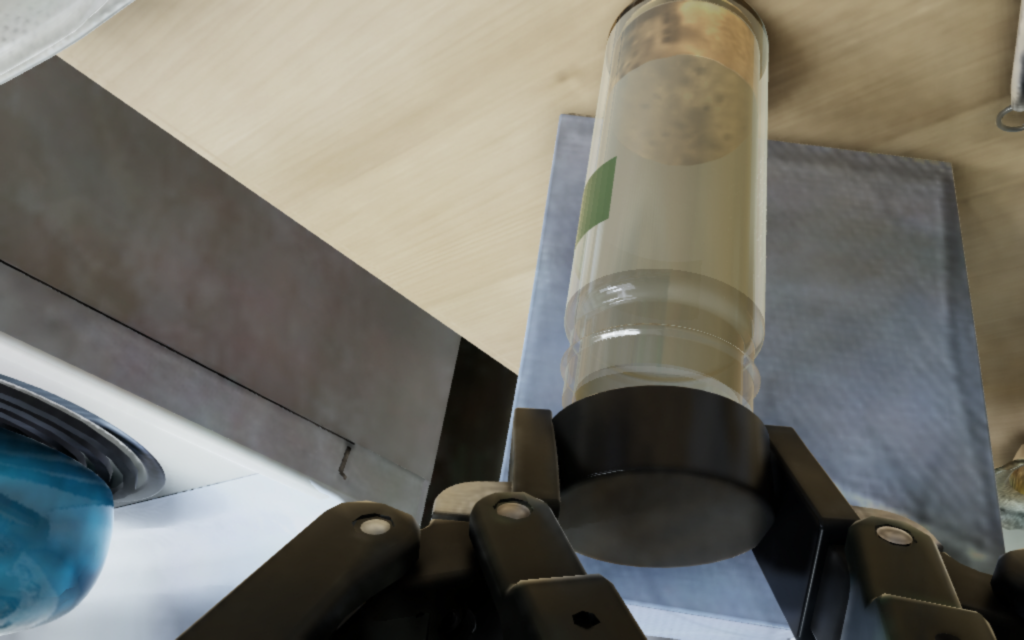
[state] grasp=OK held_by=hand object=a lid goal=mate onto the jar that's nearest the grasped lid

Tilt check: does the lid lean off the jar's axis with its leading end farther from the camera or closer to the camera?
Farther
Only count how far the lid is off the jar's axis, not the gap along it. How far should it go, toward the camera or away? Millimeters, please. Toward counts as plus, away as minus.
-2.0 mm
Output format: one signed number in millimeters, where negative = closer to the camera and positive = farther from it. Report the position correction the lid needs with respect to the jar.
2.0
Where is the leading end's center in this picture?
(653, 445)
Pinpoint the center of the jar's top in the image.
(655, 413)
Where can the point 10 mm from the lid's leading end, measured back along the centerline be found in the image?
(655, 494)
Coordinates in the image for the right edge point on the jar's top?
(752, 422)
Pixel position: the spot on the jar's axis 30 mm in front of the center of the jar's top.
(643, 567)
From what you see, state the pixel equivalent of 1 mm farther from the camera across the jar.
2.3
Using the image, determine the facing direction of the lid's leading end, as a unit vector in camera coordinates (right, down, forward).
[0.07, -0.79, 0.60]
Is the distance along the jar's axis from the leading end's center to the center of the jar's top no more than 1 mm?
No
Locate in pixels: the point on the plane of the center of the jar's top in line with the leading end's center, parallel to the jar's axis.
(656, 408)
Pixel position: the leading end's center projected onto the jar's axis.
(652, 449)
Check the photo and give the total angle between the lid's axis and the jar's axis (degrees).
7
